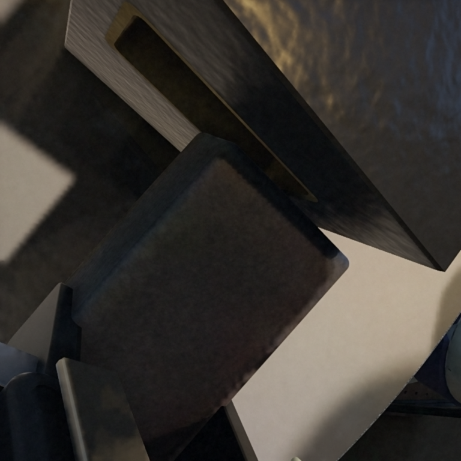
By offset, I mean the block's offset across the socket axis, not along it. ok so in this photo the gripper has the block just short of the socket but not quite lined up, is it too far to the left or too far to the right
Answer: too far to the right
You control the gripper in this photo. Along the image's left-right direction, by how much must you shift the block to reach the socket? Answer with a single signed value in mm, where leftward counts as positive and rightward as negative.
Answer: +26 mm
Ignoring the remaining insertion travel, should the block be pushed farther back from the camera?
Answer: No.
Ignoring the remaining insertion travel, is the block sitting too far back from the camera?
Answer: Yes.
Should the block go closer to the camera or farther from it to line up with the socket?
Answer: Closer
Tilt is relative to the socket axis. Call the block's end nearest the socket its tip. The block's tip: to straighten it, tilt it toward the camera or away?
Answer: Away, by 6°.
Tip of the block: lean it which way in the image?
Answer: Left
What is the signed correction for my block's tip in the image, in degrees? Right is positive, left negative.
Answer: -3°
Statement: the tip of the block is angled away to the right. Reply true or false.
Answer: true
